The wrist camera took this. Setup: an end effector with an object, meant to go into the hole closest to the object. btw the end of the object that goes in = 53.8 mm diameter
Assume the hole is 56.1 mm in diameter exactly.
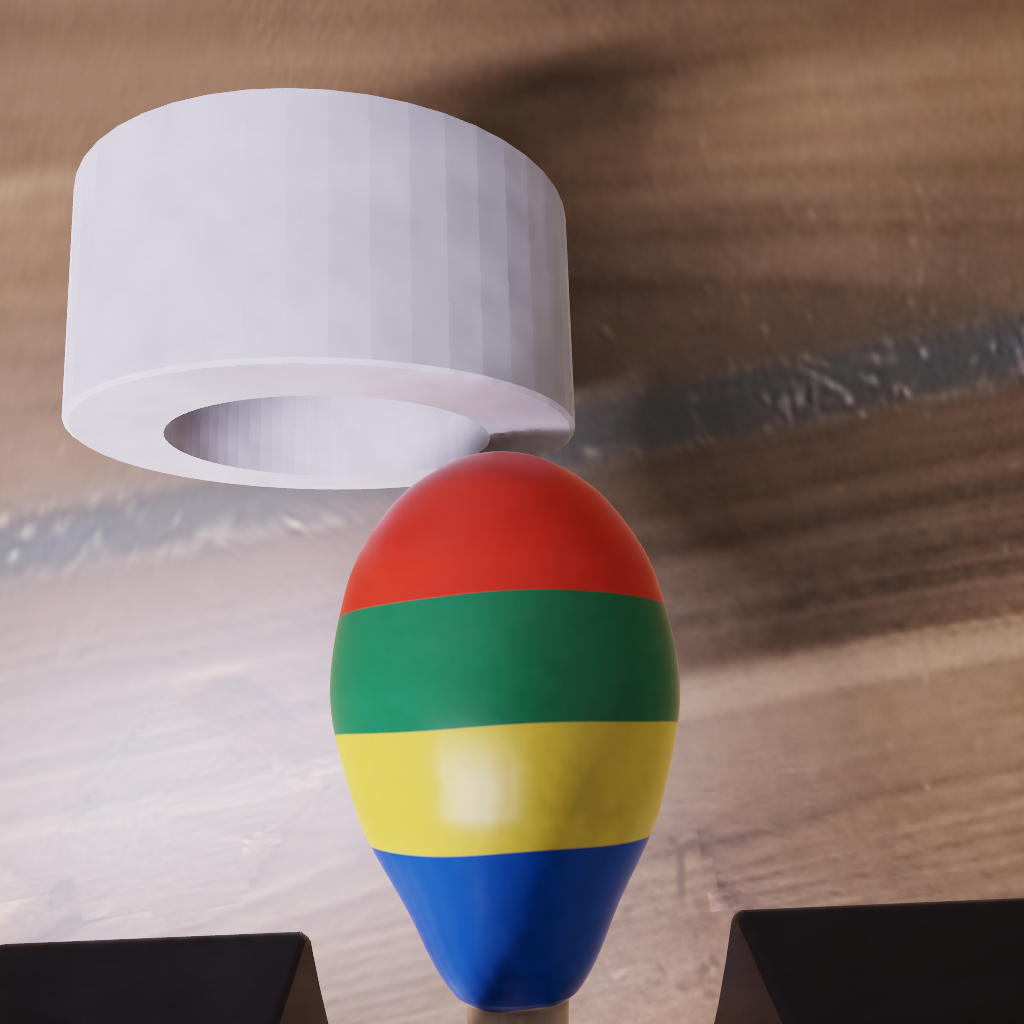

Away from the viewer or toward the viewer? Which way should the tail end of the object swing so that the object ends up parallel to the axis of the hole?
Away

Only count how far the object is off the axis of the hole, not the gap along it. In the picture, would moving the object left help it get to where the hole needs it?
Yes

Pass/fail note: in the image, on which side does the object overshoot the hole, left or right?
Right

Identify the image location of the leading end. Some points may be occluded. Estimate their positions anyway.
x=496, y=458

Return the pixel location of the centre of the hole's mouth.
x=332, y=442

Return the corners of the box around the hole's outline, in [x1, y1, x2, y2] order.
[164, 395, 489, 475]

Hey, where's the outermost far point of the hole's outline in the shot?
x=344, y=475

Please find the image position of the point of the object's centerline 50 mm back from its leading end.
x=508, y=748

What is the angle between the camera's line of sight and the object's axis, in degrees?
71°

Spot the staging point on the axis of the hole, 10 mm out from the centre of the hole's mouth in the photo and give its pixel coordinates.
x=332, y=497

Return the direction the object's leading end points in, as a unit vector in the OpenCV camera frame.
[-0.05, -0.96, 0.27]

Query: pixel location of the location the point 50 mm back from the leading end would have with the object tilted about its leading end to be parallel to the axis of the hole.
x=505, y=747

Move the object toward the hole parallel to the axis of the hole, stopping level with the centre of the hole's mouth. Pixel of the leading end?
x=495, y=438

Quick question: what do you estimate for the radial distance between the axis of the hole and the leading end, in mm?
29 mm
